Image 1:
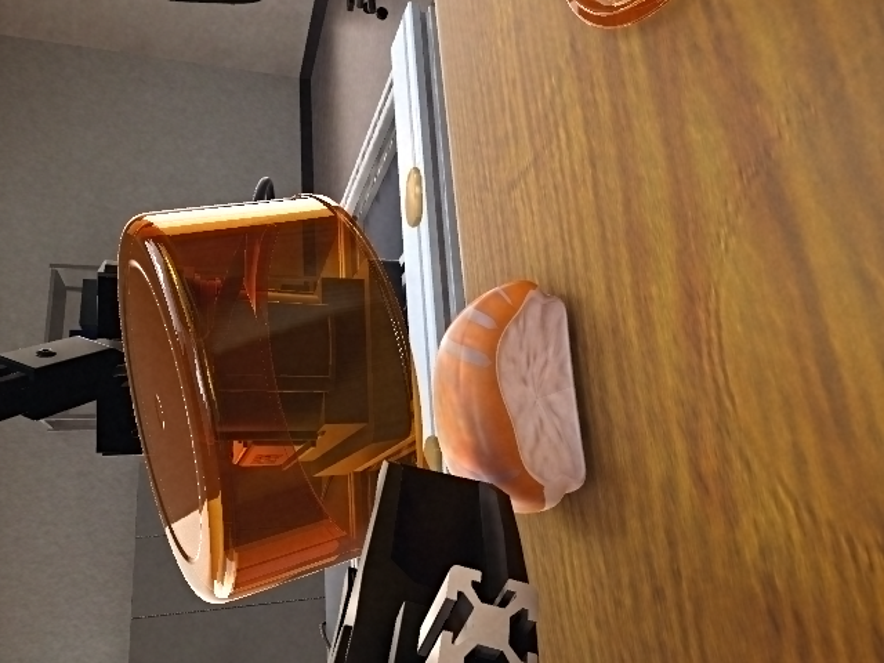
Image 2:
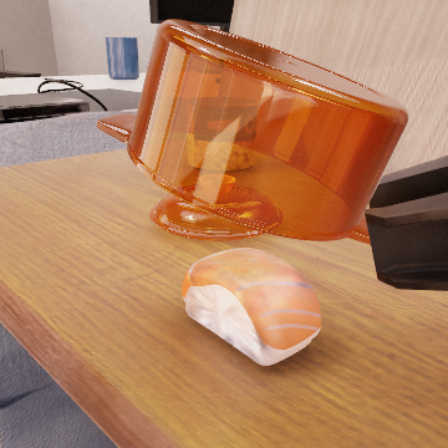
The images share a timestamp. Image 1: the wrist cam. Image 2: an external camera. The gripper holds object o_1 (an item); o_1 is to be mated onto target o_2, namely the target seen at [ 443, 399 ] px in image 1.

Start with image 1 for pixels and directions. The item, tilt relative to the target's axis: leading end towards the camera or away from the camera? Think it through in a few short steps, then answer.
If it were straight, the item would be seen about 80° from end-on
It's seen about 68° from end-on
Its tail end leans 80 - 68 = 12° towards the camera, so its leading end points away from the camera
=> away
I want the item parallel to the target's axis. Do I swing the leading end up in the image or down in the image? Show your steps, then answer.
Leading end at (328, 374)
30 mm back along its center line: (199, 402)
If it were straight, that would be at (194, 374)
The difference has a component of 28.0 px down in the image
At about 4.58 px/mm, that's 28.0 / 4.58 = 6.1 mm
Its tail end leans asin(6.1 / 30) = 12° that way, so its leading end points up in the image
=> down
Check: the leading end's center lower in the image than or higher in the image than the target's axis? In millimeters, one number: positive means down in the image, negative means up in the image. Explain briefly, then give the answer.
Leading end at (328, 374), target at (443, 399)
Gap along the axis ≈ 29.0 mm
Pushed straight on, it lands at (443, 374)
Its miss has a component of 24.4 px up in the image
Scale that way ≈ 3.97 px/mm
Offset = 24.4 / 3.97 = 6.1 mm
=> -6.1
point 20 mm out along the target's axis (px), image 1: (365, 400)
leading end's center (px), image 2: (246, 178)
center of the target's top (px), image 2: (250, 259)
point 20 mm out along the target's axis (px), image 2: (253, 207)
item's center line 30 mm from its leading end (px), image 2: (278, 90)
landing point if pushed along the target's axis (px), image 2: (242, 253)
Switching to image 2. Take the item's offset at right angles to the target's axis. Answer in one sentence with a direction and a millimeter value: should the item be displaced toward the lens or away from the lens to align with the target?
It should be displaced 5.2 mm toward the lens.
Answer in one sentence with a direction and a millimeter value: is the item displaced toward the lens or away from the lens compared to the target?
It is displaced 5.2 mm away from the lens.
